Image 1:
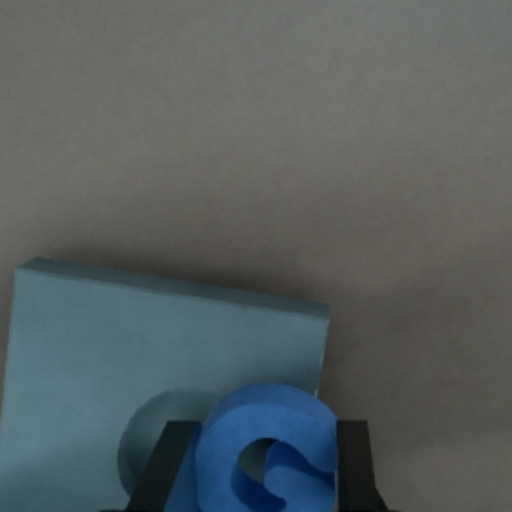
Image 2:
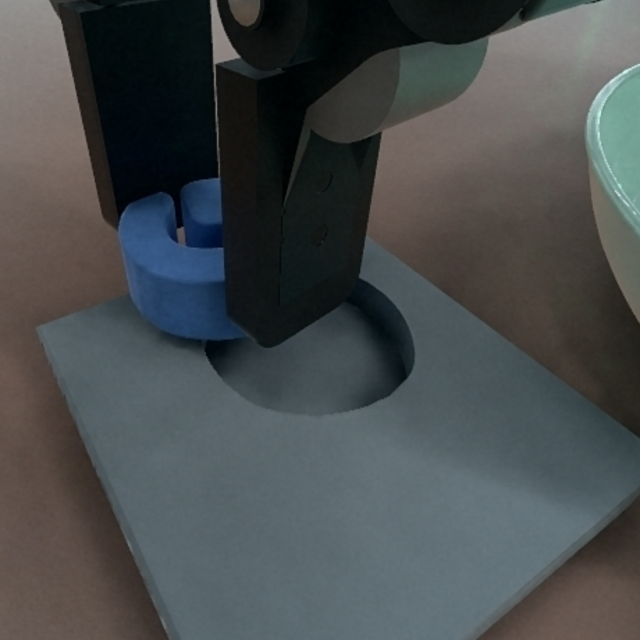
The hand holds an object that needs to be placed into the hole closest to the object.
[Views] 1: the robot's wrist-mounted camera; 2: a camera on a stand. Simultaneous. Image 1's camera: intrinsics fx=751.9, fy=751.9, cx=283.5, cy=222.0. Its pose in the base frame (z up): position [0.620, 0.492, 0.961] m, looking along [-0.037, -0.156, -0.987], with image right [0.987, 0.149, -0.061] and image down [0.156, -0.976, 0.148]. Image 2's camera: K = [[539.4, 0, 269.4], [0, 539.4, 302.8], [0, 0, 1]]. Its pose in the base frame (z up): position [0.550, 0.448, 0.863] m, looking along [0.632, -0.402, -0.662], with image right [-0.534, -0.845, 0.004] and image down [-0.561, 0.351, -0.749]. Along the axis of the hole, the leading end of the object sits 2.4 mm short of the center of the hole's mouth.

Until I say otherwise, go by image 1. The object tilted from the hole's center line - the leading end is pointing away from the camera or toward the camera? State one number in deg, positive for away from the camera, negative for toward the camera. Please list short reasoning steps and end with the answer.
If it were straight, the object would be seen about 25° from end-on
It's seen about 26° from end-on
Its tail end leans 26 - 25 = 1° away from the camera, so its leading end points toward the camera
So: -1

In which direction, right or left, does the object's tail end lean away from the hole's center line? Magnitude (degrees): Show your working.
Leading end at (270, 446)
10 mm back along its center line: (267, 467)
If it were straight, that would be at (266, 466)
The difference has a component of 0.7 px right
At about 4.75 px/mm, that's 0.7 / 4.75 = 0.1 mm
Its tail end leans asin(0.1 / 10) = 1° that way, so its leading end points left
So: Right, 1°

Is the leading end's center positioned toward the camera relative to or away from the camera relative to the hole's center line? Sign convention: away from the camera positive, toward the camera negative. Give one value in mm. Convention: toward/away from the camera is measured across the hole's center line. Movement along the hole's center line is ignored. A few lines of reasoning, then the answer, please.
Image 1: leading end at (270, 446), hole at (193, 458)
Image 2: leading end at (217, 281), hole at (304, 331)
Let g be the gap along the axis, d the offset away from image 1's camera, and s the offset to the right in image 1
s ≈ 15.9 mm
In image 1 it looks -8.4 mm out along the axis: 0.47 g + 0.88 d - 0.08 s = -8.4
In image 2 it looks 7.9 mm out along the axis: 0.72 g + 0.35 d + 0.6 s = 7.9
Solving: g = 2.2 mm, d = -9.3 mm
So: -9.3
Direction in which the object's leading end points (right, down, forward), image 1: [0.05, -0.17, 0.98]
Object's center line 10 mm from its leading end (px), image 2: (214, 233)
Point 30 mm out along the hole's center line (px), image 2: (315, 166)
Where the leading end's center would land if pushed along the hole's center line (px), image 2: (218, 291)
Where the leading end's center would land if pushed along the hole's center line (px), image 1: (271, 441)
